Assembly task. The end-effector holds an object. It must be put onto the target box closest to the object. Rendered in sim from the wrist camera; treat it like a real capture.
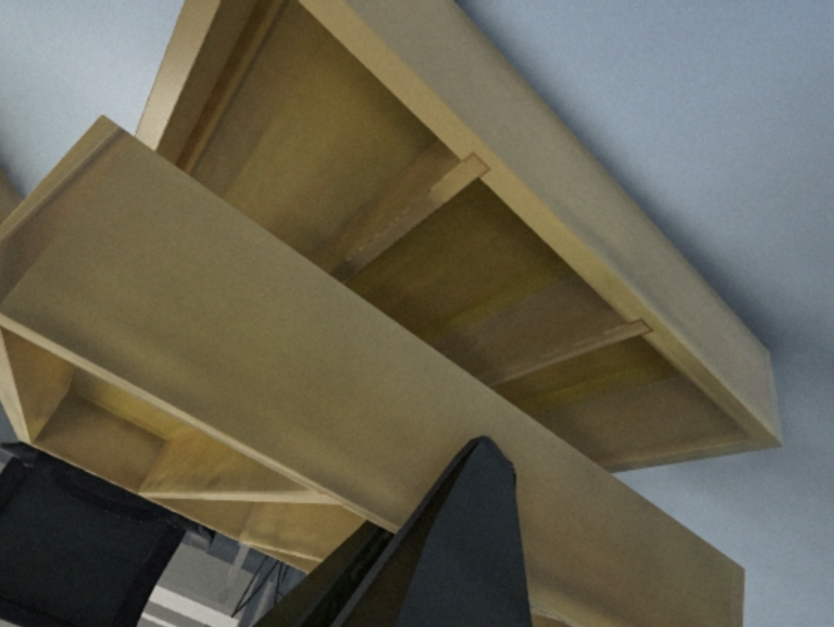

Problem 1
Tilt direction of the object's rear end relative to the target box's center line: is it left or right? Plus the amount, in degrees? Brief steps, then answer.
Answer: Leading end at [301, 444]
30 mm back along its center line: [272, 508]
If it were straight, that would be at [273, 507]
The difference has a component of 0.8 px left
At about 2.39 px/mm, that's 0.8 / 2.39 = 0.3 mm
Its rear end leans asin(0.3 / 30) = 1° that way, so its leading end points right
So: Left, 1°
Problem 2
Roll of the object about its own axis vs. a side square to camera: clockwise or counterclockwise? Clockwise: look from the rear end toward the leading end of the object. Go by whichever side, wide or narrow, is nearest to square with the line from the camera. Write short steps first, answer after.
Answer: Across its leading end, its midline runs from [71, 316] to [470, 539]
Square to the camera, that would run from [81, 347] to [514, 539]
So it's rolled about 20° clockwise
So: Clockwise
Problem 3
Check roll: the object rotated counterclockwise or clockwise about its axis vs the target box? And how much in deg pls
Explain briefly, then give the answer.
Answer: Across its leading end, its midline runs from [71, 316] to [470, 539]
Matched to the target box, that would run from [71, 314] to [467, 539]
So it's rolled about 1° counterclockwise
So: Counterclockwise, 1°
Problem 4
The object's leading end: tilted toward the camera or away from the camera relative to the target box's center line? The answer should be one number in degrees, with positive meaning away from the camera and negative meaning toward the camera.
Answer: -8
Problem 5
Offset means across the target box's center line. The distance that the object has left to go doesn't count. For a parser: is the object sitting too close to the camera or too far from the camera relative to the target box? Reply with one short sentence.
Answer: It is too far from the camera.
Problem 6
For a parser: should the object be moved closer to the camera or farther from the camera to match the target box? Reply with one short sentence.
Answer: It should be moved closer to the camera.
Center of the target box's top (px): [324, 380]
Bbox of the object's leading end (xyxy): [61, 112, 745, 568]
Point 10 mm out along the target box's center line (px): [315, 399]
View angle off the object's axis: 76°
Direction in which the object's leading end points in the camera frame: [0.36, -0.83, 0.43]
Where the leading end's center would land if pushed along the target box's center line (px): [319, 402]
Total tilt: 8°
